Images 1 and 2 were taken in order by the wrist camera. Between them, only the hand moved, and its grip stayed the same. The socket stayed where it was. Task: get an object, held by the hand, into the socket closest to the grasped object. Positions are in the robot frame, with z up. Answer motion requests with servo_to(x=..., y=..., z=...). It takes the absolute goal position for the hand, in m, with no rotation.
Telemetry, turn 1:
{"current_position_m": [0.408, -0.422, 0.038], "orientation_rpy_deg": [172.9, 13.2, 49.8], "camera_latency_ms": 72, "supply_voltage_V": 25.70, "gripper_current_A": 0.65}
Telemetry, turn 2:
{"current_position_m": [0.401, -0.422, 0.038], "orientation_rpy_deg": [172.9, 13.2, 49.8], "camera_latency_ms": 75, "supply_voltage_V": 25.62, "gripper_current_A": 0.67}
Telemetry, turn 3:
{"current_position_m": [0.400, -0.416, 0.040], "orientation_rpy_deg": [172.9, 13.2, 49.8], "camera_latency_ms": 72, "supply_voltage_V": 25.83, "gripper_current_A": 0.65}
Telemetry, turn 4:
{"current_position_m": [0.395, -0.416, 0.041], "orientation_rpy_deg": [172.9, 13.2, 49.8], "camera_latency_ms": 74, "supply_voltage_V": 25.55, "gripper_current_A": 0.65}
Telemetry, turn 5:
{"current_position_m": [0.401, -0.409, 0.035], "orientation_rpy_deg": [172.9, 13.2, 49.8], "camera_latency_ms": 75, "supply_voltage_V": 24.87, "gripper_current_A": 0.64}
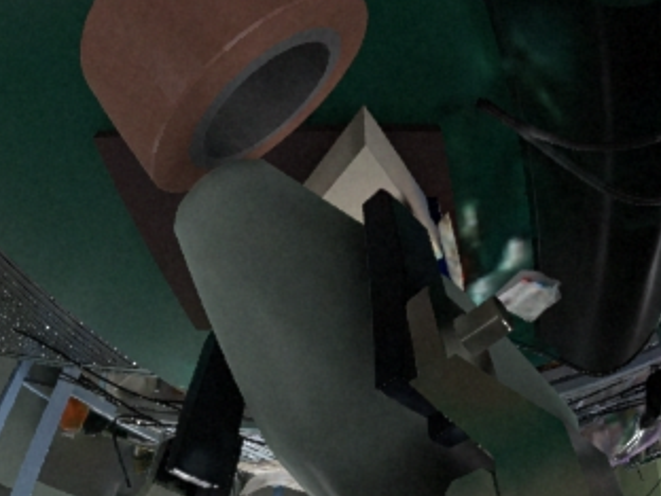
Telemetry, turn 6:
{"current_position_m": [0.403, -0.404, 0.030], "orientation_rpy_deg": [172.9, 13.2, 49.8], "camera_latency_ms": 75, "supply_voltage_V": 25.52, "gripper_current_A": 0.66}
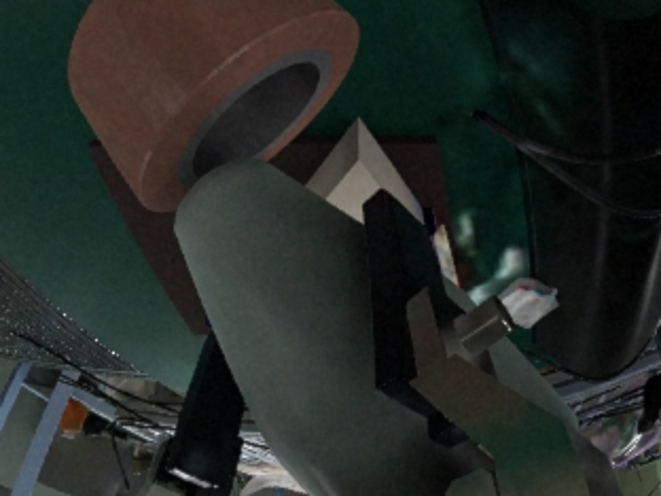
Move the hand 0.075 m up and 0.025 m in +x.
servo_to(x=0.428, y=-0.404, z=0.105)
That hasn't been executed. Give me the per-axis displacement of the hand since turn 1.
[-0.005, 0.018, -0.008]
